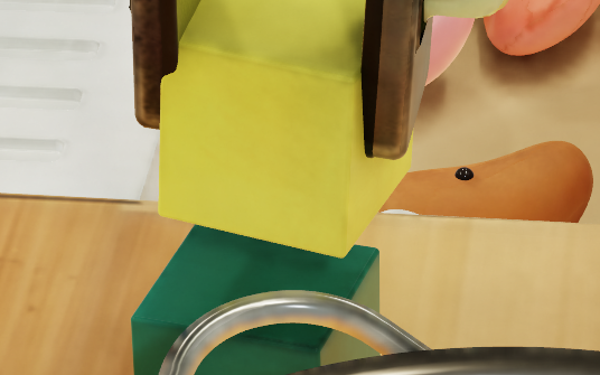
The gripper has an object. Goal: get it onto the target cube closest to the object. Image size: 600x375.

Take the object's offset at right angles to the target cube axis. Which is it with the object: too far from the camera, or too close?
Too far from the camera, 2.0 mm.
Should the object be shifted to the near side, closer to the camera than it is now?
Yes
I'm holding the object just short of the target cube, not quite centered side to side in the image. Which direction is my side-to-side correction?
Leftward.
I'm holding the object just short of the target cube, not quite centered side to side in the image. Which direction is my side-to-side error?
Rightward.
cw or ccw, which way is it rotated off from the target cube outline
cw
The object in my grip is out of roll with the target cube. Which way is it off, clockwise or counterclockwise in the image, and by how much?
Clockwise, by 2°.
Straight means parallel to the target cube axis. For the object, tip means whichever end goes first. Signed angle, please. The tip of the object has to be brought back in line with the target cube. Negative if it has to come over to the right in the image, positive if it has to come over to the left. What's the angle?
-3°
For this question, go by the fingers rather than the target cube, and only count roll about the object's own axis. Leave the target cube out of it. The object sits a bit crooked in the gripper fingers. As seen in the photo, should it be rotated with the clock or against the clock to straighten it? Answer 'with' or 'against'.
against
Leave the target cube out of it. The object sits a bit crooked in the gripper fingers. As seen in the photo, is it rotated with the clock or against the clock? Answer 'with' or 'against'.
with
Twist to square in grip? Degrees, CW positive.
-9°
